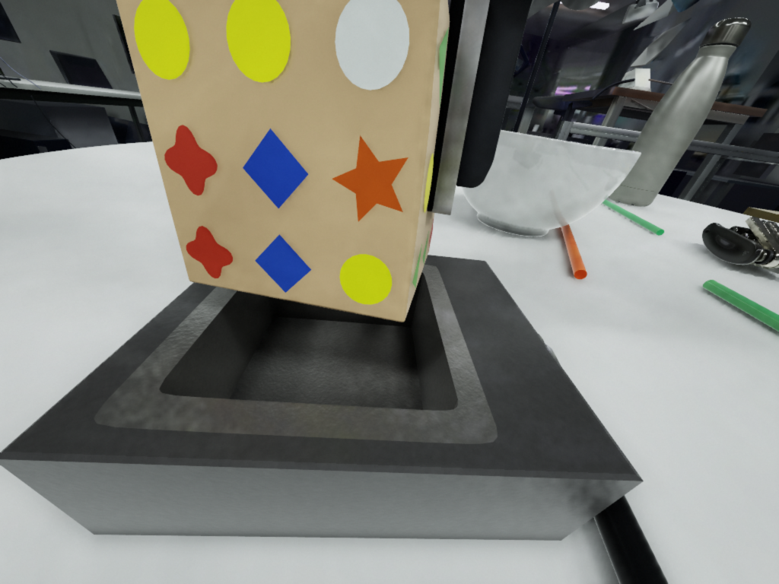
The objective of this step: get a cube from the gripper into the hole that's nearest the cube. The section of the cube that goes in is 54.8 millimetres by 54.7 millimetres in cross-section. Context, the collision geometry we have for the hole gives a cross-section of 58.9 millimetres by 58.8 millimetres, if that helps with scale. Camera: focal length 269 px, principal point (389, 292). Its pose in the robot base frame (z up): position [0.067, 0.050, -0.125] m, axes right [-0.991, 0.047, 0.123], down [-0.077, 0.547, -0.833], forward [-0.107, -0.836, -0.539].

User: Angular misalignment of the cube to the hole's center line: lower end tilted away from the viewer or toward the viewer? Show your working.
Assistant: If it were straight, the cube would be seen about 62° from end-on
It's seen about 69° from end-on
Its back end leans 69 - 62 = 7° away from the viewer, so its lower end points toward the viewer
So: Toward
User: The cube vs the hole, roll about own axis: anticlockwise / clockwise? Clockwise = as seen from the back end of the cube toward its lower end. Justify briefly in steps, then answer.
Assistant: Across its lower end, its midline runs from (258, 253) to (419, 280)
Matched to the hole, that would run from (246, 260) to (419, 272)
So it's rolled about 15° clockwise
So: Clockwise
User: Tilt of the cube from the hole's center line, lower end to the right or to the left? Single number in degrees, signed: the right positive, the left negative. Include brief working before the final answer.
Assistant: Lower end at (335, 266)
50 mm back along its center line: (335, 65)
If it were straight, that would be at (338, 59)
The difference has a component of 3.1 px to the left
At about 4.62 px/mm, that's 3.1 / 4.62 = 0.7 mm
Its back end leans asin(0.7 / 50) = 1° that way, so its lower end points to the right
So: 1
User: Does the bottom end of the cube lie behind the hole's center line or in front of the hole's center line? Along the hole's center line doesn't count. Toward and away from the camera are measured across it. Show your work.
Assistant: Lower end at (335, 266), hole at (335, 311)
Gap along the axis ≈ 6.8 mm
Pushed straight in, it lands at (334, 284)
Its miss has a component of 26.7 px away from the viewer
Scale that way ≈ 1.86 px/mm
Offset = 26.7 / 1.86 = 14.4 mm
So: Behind
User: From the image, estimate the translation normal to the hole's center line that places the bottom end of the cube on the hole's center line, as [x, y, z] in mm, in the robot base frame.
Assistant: [-1.9, 14.3, 0.0]
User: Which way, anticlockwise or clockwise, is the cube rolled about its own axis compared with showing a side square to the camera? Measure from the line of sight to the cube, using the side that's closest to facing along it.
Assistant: Clockwise
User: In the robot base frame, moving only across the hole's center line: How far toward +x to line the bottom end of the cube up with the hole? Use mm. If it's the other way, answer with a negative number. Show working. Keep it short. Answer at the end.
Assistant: Move to the right ≈ 0.4 mm, along [-0.99, -0.11, 0.00]
Move away from the viewer ≈ -14.4 mm, along [0.11, -0.99, 0.00]
x: 0.4 × -0.99 + -14.4 × 0.11 = -2.0 mm
So: -2.0
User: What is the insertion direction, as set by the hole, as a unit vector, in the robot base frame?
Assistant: [0.00, 0.00, -1.00]
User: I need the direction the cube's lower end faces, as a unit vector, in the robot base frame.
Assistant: [-0.03, 0.13, -0.99]
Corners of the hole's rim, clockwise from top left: (266, 256), (423, 271), (461, 412), (150, 395)
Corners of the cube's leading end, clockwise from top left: (186, 283), (300, 235), (428, 255), (403, 327)
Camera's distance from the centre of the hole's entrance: 7.8 cm
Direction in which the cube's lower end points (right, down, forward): [-0.09, 0.90, 0.43]
